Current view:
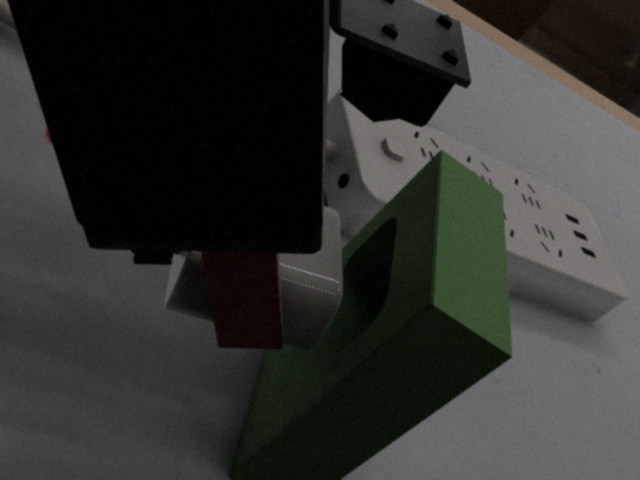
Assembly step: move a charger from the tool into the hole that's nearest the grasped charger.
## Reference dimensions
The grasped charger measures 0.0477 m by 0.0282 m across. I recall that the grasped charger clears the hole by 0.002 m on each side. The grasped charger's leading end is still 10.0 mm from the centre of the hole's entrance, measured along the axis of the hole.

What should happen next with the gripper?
Swing the charger's back end 14.6 deg toward the top of the picture, pivoting on its leading end. Shift the charger 4.9 mm toward the top of the picture and 3.9 mm to the near side. Then push it straight in.
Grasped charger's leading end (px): [326, 278]
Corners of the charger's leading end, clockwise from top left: [341, 204], [346, 303], [310, 359], [310, 258]
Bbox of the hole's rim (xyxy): [326, 216, 397, 356]
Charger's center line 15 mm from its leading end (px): [284, 265]
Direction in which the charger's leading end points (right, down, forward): [0.92, 0.30, 0.27]
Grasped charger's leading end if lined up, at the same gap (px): [337, 268]
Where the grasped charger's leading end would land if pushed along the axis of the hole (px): [351, 294]
